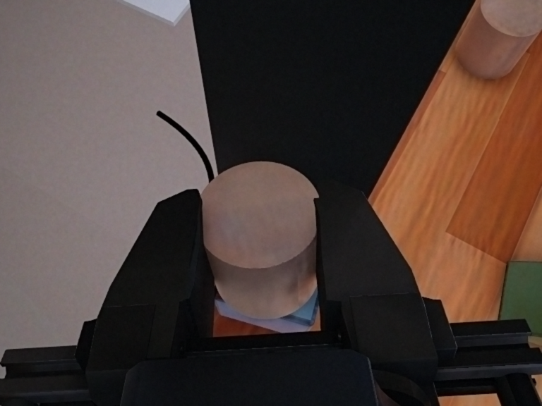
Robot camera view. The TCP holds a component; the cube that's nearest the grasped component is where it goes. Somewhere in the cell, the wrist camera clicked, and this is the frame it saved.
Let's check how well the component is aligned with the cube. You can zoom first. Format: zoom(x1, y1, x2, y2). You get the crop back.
zoom(170, 166, 410, 406)
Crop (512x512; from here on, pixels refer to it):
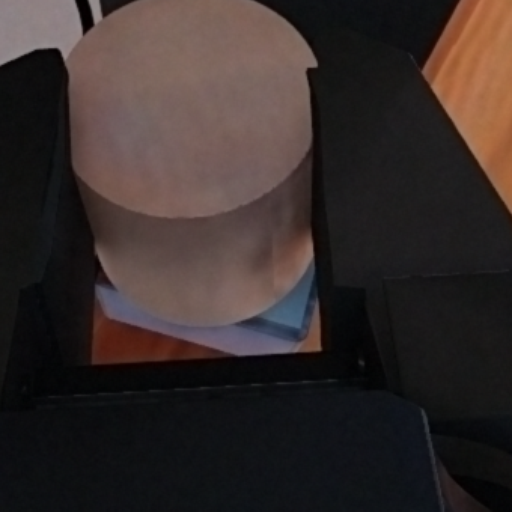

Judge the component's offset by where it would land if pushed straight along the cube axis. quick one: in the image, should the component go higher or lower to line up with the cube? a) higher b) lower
a

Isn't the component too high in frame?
No

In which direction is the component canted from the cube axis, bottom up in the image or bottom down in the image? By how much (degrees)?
12.0 degrees down

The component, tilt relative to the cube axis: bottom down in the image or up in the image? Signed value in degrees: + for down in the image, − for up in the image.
12.0
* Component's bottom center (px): (206, 220)
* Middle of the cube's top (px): (225, 205)
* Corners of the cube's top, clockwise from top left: (151, 78), (358, 134), (307, 343), (85, 280)
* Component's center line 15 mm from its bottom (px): (197, 162)
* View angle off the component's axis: 26.9 degrees
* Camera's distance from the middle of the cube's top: 15.1 cm
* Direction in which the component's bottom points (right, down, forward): [0.06, 0.56, 0.83]
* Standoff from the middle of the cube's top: 7 mm
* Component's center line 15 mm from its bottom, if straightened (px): (209, 187)
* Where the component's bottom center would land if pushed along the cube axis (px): (205, 232)
